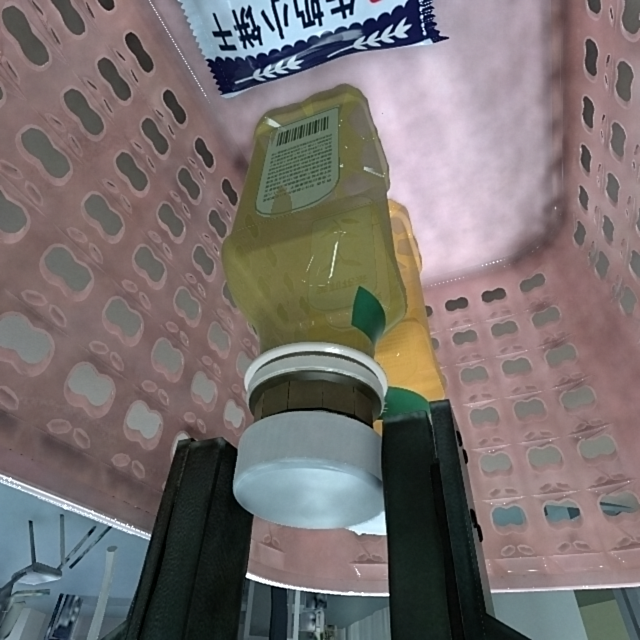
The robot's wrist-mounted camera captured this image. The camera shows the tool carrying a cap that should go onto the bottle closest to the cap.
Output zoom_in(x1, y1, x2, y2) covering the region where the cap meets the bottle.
zoom_in(180, 300, 430, 550)
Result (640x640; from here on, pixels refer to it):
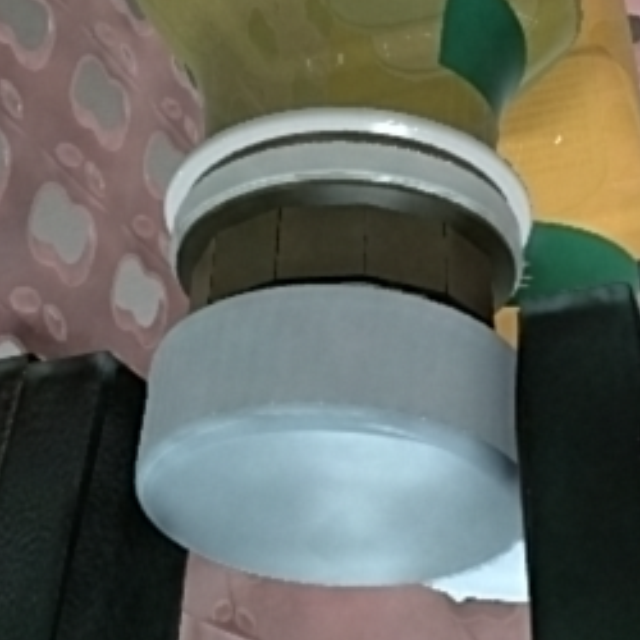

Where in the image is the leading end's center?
[341, 389]

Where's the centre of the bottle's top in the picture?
[342, 352]

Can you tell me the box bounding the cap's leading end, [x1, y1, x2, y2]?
[152, 282, 533, 473]

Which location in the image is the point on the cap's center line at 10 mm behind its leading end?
[335, 485]

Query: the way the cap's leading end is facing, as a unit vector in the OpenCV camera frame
[0.05, -0.70, 0.71]

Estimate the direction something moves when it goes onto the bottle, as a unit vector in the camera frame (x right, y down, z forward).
[0.03, -0.76, 0.65]

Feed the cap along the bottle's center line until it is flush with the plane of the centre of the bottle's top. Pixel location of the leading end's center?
[343, 345]

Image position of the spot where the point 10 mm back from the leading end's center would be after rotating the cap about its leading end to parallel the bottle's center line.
[338, 489]

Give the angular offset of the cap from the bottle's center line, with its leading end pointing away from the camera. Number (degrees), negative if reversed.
5

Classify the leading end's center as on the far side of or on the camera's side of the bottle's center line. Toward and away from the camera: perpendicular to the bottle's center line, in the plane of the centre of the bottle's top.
camera's side

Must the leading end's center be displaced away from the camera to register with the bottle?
yes

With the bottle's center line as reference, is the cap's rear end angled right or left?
left
